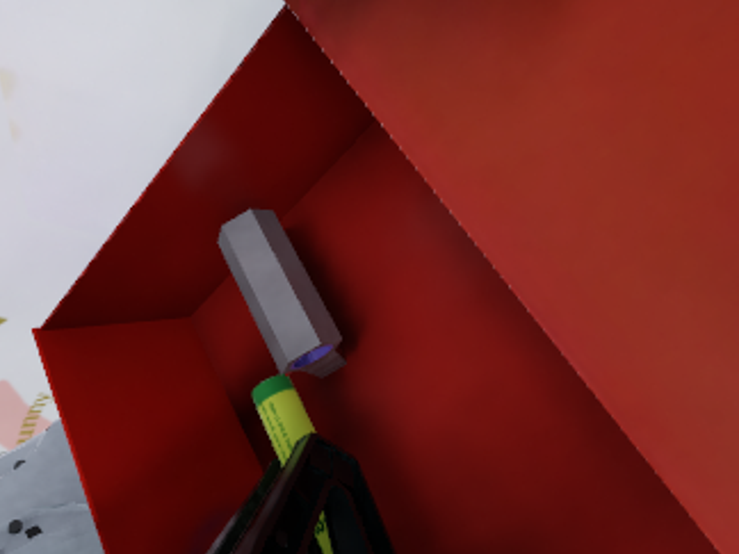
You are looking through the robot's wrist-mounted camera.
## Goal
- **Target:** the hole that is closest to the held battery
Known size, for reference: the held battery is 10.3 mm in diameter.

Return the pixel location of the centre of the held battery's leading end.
(267, 381)
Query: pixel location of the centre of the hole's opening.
(311, 357)
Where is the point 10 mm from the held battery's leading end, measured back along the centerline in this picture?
(285, 418)
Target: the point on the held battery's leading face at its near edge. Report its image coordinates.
(264, 374)
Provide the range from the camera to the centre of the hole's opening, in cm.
16.8 cm
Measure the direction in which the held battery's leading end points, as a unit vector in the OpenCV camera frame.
[-0.43, -0.72, 0.54]
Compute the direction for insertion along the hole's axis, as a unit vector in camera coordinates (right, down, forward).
[-0.44, -0.78, 0.44]
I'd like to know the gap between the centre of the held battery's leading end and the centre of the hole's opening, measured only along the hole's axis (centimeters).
0.25 cm
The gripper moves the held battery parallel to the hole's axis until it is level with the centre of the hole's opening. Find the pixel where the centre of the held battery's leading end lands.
(263, 371)
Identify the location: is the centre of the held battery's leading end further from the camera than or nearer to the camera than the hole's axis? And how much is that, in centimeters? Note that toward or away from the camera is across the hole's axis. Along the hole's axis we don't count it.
Can't tell exactly from this view: probably between 2.10 cm nearer and 0.90 cm nearer. I'd look again from closer, or from another side.
